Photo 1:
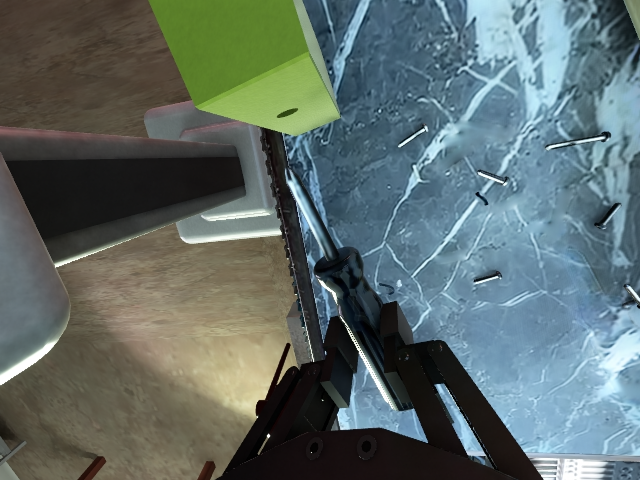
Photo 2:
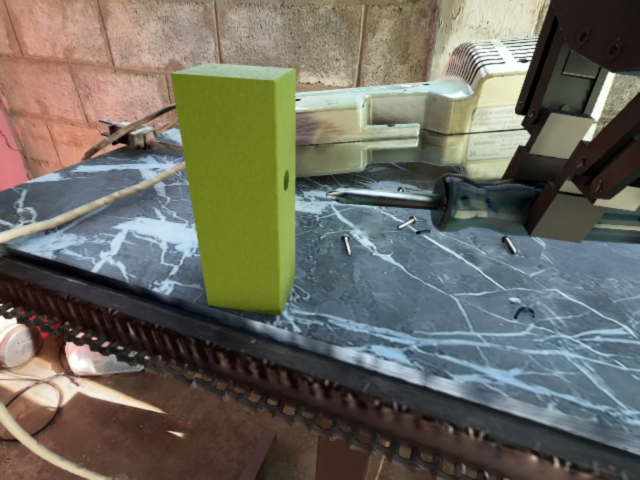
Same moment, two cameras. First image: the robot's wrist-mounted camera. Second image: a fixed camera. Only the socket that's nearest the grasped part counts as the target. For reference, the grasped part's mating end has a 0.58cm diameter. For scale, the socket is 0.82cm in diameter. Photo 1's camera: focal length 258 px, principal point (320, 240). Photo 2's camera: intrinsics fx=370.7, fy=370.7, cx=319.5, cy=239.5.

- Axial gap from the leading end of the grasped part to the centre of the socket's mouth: 16.6 mm
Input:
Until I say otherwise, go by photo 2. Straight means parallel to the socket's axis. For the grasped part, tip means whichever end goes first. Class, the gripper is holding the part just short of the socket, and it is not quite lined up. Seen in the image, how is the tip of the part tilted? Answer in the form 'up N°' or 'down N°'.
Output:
down 2°
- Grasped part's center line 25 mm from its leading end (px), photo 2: (395, 199)
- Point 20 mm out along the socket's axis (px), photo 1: (307, 169)
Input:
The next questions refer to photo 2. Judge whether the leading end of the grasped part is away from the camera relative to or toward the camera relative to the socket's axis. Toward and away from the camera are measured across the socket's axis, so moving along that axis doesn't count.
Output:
Toward
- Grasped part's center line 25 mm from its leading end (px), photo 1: (316, 225)
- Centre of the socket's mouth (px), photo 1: (287, 113)
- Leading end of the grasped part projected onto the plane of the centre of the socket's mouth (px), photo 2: (281, 189)
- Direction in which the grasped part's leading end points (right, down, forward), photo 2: [-1.00, -0.07, 0.00]
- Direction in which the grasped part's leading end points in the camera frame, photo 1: [-0.45, -0.86, -0.24]
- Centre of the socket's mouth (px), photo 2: (286, 180)
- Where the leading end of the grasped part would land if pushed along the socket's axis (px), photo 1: (269, 121)
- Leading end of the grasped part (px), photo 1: (286, 166)
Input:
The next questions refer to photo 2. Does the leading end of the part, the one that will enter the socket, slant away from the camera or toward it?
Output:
toward
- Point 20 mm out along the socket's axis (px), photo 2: (338, 186)
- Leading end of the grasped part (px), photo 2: (326, 194)
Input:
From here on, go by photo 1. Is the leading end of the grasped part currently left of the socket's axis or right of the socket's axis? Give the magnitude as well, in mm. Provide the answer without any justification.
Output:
Left, 7.1 mm
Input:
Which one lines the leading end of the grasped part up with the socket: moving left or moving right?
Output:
Right
